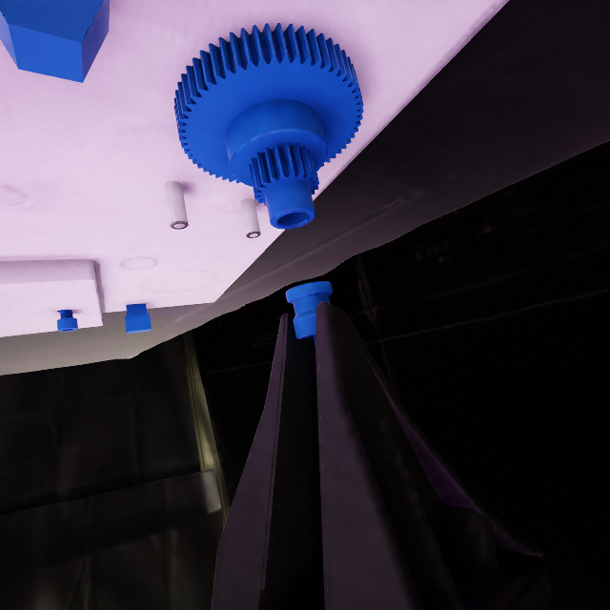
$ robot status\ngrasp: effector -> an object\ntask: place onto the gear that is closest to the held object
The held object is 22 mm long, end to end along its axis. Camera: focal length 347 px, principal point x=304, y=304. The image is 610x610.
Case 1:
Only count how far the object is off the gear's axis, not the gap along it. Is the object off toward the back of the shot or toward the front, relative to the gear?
Toward the front
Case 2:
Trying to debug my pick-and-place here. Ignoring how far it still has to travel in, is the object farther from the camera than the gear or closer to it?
Closer
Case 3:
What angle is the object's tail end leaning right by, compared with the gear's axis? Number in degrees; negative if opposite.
0
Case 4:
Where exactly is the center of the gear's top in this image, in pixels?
x=293, y=220
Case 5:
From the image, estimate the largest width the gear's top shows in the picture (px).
47
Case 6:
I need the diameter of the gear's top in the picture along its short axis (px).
19
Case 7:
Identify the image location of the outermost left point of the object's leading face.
x=285, y=292
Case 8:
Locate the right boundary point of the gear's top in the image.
x=316, y=215
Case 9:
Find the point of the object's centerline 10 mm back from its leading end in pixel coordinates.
x=314, y=318
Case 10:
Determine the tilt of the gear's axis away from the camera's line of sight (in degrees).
67
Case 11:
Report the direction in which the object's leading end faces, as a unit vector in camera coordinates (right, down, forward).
[-0.21, -0.97, 0.14]
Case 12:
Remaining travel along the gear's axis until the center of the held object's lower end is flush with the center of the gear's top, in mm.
23 mm
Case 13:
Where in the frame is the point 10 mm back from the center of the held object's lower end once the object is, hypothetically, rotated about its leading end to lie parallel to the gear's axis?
x=314, y=318
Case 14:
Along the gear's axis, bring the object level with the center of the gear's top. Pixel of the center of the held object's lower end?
x=293, y=217
